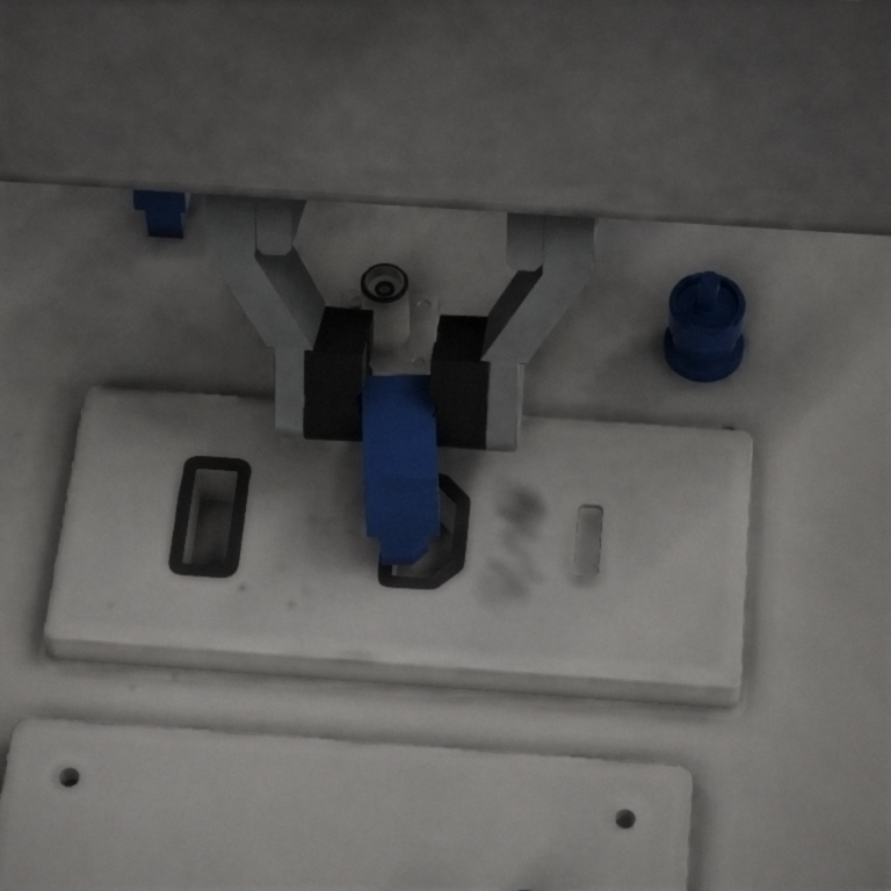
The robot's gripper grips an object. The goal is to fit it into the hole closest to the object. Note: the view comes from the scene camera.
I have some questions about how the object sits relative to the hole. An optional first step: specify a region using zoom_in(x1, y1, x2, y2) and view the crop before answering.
zoom_in(290, 360, 570, 640)
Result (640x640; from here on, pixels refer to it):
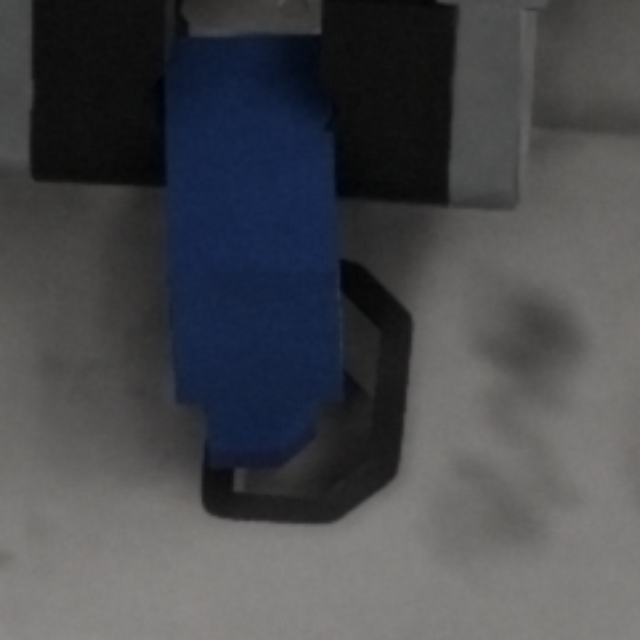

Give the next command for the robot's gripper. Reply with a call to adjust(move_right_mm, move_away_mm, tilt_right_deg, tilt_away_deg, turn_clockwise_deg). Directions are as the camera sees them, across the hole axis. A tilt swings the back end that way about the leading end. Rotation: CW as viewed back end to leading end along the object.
adjust(3.5, 0.3, 0, -4, 0)
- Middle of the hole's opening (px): (308,388)
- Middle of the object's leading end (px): (260,369)
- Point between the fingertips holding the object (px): (249,175)
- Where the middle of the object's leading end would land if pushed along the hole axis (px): (261,393)
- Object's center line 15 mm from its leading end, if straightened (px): (256,261)
